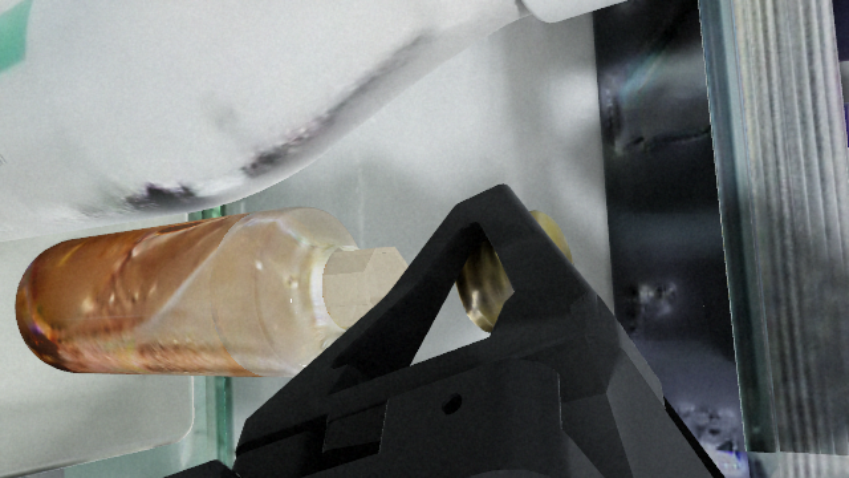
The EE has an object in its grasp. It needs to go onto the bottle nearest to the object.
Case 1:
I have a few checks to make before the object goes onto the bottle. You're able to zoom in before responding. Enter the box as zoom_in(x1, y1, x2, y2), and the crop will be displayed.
zoom_in(340, 160, 560, 380)
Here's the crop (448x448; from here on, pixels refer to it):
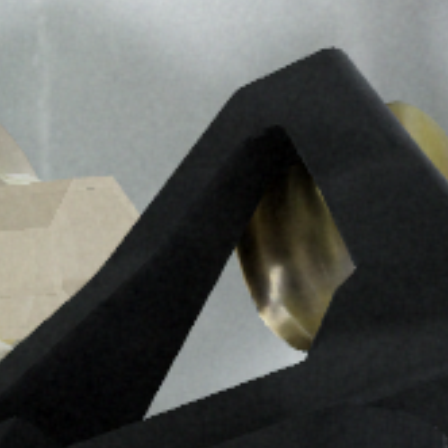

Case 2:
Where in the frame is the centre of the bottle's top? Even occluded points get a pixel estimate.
(100, 253)

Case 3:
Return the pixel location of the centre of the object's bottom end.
(293, 240)

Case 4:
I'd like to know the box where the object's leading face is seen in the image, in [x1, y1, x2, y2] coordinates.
[230, 131, 351, 352]

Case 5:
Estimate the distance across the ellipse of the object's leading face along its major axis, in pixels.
226

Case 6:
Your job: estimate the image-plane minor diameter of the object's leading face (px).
112

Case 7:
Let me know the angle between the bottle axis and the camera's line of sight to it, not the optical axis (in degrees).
53

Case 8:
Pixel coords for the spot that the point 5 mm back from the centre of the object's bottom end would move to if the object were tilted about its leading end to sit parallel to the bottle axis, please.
(331, 237)

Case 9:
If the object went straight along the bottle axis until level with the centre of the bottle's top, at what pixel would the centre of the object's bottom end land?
(103, 254)

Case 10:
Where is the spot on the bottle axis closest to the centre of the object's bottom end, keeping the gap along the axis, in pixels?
(291, 239)

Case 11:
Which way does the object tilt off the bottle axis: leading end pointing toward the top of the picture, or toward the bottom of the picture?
Down
